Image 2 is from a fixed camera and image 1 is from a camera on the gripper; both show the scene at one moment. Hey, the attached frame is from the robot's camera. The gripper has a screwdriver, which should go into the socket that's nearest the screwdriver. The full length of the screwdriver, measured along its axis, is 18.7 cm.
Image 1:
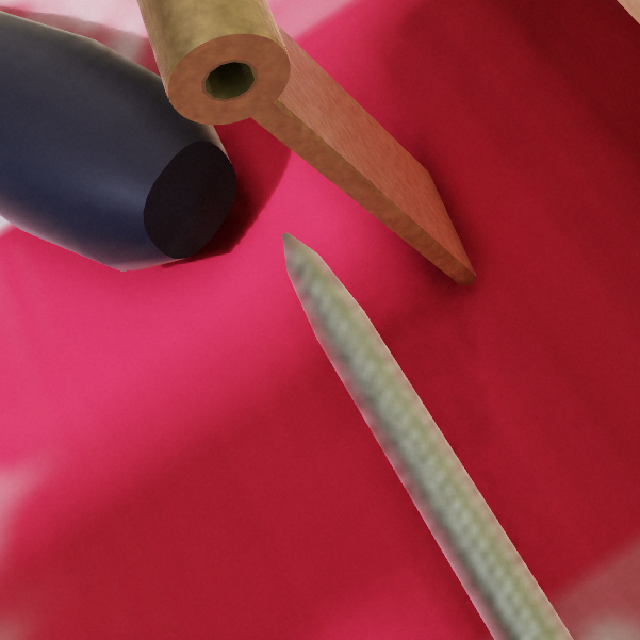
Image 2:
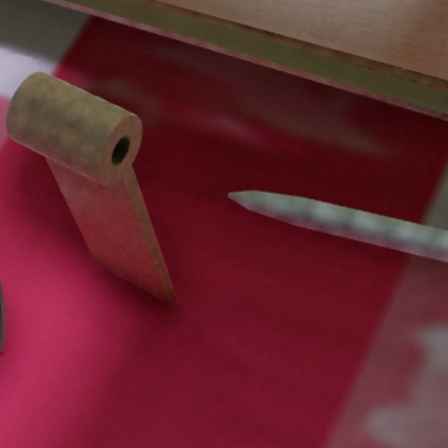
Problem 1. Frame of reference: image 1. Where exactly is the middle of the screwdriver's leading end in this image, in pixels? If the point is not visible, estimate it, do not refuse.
[285, 235]

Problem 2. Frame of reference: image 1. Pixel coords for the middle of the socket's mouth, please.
[230, 80]

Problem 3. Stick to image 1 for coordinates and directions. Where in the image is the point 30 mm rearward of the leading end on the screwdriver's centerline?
[440, 486]

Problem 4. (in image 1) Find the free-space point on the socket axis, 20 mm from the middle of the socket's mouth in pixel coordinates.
[284, 233]

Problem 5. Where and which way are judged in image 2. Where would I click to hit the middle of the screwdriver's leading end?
[228, 194]

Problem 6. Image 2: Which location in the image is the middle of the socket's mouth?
[120, 150]

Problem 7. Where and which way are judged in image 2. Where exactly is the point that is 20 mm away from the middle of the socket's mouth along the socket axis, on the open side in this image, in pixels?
[220, 198]

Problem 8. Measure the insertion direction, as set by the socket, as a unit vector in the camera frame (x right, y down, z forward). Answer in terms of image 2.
[-0.80, -0.46, 0.38]

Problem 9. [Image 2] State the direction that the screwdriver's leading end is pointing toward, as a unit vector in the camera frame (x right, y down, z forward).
[-0.88, -0.28, 0.39]

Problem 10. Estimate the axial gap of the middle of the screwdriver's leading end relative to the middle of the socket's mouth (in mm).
21 mm

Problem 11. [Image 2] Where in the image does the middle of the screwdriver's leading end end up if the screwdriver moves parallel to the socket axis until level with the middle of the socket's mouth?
[120, 142]

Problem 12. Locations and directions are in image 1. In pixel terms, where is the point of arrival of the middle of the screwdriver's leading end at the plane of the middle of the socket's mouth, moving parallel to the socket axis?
[226, 69]

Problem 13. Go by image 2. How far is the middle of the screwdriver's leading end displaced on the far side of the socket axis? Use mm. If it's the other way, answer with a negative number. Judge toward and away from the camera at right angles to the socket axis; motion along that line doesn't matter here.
-1

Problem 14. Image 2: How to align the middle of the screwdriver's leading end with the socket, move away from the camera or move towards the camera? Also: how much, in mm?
away, 1 mm

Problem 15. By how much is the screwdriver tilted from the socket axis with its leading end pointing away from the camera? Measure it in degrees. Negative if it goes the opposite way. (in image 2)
-1

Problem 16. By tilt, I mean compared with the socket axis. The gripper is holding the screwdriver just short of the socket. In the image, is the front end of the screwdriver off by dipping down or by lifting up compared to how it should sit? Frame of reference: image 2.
down

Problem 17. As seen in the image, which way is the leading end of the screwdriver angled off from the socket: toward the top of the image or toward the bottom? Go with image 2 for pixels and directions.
bottom
